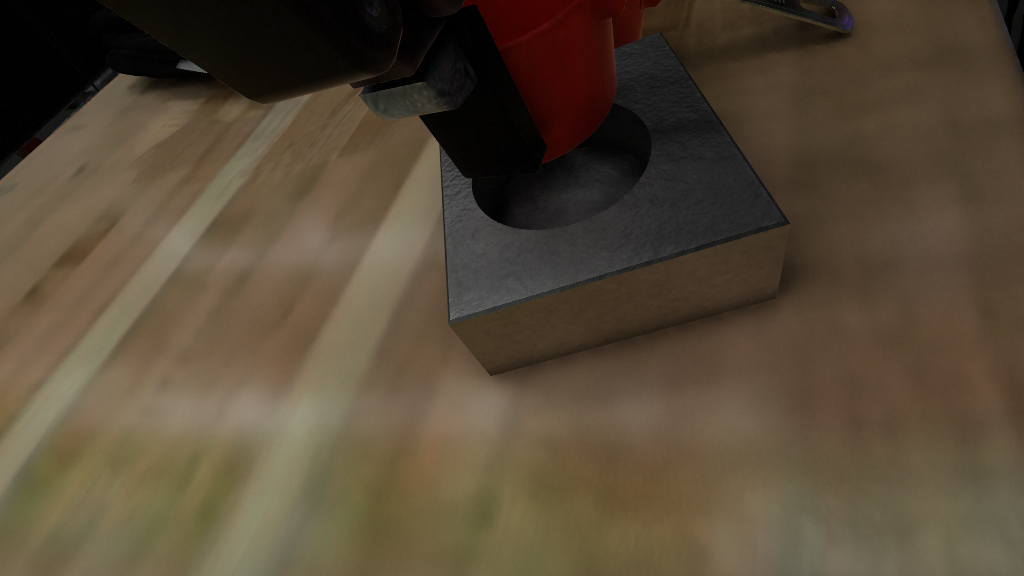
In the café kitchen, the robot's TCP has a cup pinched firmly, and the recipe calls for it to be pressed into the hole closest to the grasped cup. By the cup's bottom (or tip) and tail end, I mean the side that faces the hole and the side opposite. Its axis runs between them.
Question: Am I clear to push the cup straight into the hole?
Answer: Not yet. Swing the cup's tail end 4.7 deg away from the camera, pivoting on its bottom. Move the cup 3.4 mm right and 10.6 mm towards the camera. Then guide it straight in.
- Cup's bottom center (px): x=527, y=107
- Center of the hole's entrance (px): x=556, y=159
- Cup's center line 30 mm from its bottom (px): x=494, y=5
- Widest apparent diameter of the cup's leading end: 177 px
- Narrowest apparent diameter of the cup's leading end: 112 px
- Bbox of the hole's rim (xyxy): [472, 100, 651, 229]
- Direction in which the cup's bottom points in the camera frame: [0.28, 0.50, 0.82]
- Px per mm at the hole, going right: 3.5
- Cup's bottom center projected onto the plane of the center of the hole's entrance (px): x=538, y=142
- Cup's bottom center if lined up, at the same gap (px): x=545, y=124
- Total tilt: 4.8 deg
